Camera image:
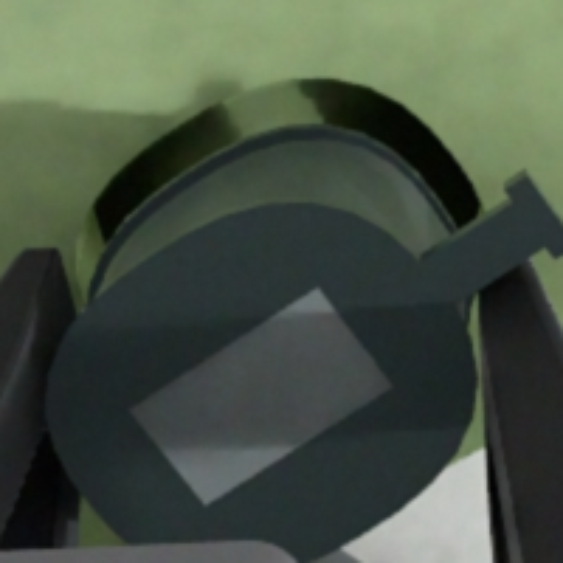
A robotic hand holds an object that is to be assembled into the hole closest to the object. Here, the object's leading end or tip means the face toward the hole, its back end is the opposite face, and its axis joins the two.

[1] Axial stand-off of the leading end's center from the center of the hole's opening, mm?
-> 6.6 mm
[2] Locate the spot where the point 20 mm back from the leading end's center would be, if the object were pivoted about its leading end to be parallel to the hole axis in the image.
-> [269, 432]
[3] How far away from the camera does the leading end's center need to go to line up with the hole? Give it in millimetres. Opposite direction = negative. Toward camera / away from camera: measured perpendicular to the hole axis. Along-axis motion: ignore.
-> -0.1
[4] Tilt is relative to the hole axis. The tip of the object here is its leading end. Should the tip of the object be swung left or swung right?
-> It should be swung left.
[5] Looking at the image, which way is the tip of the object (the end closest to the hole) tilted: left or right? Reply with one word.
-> right
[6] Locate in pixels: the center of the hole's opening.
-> [283, 258]
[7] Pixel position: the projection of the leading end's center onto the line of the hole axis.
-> [279, 296]
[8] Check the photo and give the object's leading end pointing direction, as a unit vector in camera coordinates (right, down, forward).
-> [0.01, -0.28, 0.96]
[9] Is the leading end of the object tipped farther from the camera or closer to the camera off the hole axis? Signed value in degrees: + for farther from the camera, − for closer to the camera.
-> 9
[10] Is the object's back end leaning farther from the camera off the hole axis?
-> No
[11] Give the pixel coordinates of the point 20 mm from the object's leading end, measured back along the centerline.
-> [260, 396]
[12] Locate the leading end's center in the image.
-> [280, 298]
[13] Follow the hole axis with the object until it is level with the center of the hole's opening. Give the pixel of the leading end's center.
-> [284, 259]
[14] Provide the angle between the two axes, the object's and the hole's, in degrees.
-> 9 degrees
